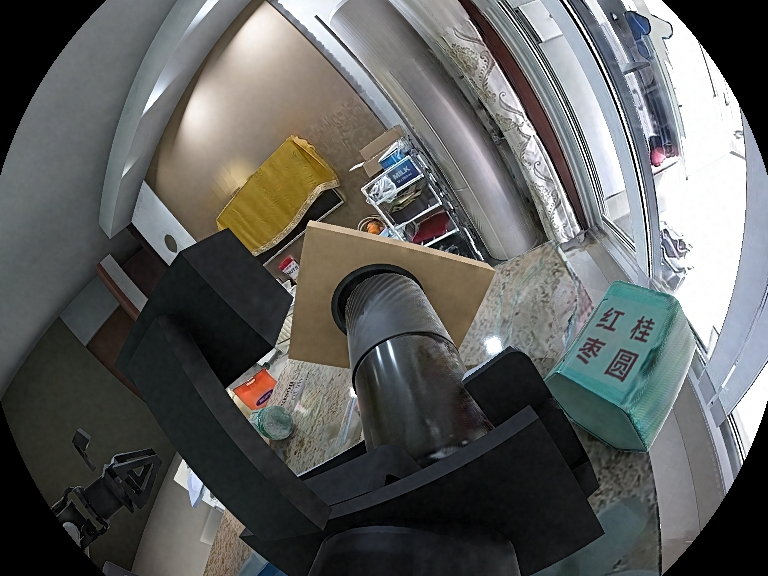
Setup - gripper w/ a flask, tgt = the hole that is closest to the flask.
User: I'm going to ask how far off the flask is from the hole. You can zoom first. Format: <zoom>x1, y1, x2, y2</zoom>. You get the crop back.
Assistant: <zoom>190, 120, 570, 500</zoom>
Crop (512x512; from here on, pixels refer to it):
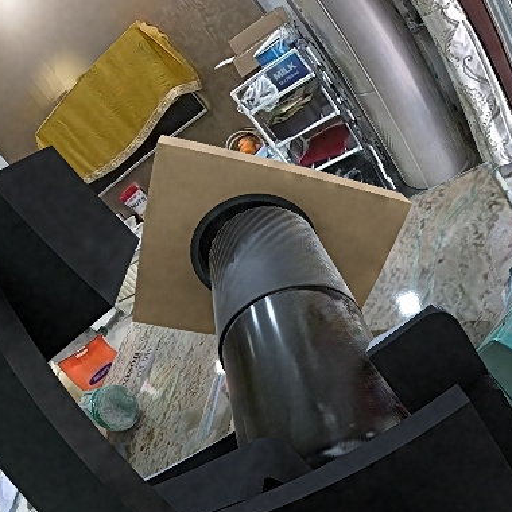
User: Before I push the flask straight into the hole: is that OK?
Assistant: No. Swing the flask's back end 3 deg to the left and 2 deg further from the camera, pivoting on its leading end. Move the flask 6.5 mm to the left. Then guide it straight in.
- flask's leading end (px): (265, 258)
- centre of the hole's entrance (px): (254, 253)
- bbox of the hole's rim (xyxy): [198, 201, 309, 297]
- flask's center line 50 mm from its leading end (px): (278, 298)
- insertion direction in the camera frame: [-0.11, -0.46, 0.88]
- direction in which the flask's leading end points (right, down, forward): [-0.15, -0.41, 0.90]
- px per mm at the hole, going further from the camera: 1.1
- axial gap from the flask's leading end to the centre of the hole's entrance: 10.8 mm
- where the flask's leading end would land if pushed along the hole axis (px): (263, 250)
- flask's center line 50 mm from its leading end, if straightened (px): (275, 302)
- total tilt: 4 deg
